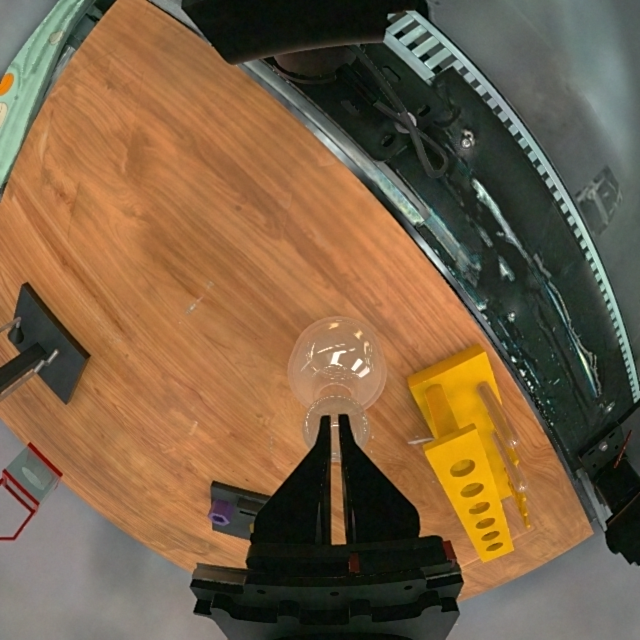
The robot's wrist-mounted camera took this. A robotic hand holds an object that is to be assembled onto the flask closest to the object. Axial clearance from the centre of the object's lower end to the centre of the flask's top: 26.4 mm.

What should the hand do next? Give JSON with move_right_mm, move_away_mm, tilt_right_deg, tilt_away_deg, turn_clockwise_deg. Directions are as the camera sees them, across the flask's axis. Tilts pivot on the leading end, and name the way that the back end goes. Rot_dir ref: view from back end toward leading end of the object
{"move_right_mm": -1.6, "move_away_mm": 0.5, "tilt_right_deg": -1, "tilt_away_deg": 24, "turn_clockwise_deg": 0}
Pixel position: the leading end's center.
[336, 424]
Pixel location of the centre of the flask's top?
[335, 399]
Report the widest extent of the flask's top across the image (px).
44 px
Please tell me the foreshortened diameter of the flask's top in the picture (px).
35 px
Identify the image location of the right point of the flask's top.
[357, 400]
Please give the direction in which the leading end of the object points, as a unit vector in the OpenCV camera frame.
[0.05, 0.04, 1.00]
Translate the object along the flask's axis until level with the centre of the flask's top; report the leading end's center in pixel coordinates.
[337, 399]
